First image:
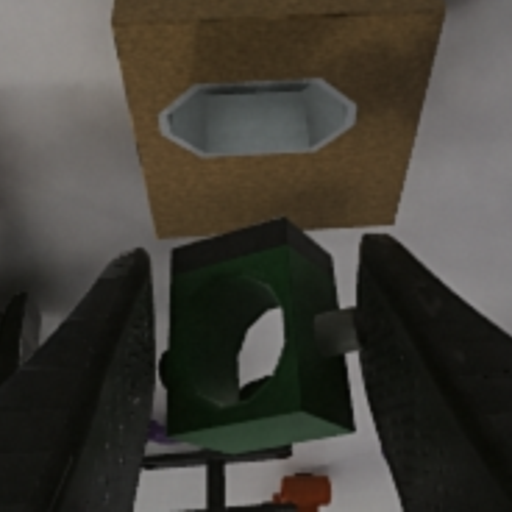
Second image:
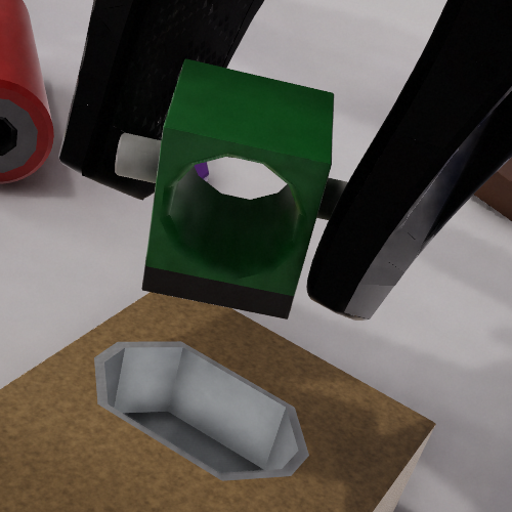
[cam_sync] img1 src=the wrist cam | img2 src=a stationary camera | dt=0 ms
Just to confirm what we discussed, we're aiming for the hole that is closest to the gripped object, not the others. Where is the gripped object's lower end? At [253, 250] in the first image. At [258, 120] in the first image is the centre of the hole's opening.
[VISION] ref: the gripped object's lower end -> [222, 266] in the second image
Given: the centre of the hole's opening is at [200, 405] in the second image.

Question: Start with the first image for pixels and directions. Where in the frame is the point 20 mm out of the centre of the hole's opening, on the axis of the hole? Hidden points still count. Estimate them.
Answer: [264, 206]

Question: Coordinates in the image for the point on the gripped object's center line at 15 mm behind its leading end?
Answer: [258, 343]

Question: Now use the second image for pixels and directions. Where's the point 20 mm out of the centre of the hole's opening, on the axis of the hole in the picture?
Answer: [224, 315]

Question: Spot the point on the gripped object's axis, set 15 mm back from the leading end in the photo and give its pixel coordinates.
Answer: [238, 185]

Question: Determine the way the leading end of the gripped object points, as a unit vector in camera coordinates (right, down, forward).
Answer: [-0.22, 0.70, 0.68]

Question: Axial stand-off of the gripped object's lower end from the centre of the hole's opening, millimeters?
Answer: 28.3 mm

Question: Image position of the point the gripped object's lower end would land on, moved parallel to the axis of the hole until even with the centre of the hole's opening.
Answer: [188, 399]

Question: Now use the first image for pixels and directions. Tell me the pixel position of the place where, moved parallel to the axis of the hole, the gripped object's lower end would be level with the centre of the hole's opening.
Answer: [247, 121]

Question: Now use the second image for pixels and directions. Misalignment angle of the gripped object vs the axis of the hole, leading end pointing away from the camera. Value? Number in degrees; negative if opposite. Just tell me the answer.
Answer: 5

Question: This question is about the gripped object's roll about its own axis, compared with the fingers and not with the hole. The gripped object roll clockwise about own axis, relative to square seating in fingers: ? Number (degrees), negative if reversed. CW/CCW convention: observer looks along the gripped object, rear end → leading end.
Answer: -28

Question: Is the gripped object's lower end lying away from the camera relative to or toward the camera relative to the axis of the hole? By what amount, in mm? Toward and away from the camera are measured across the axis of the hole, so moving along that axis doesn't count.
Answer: 0.8 mm away

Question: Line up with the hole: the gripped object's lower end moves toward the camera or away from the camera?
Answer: Toward

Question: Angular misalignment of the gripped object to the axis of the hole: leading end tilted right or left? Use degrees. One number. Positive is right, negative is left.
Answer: 2

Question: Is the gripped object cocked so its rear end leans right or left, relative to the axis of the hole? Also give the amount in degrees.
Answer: 2° left

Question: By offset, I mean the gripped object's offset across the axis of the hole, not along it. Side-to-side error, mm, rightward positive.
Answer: -2.2 mm

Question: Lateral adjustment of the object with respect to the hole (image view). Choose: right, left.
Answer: Right
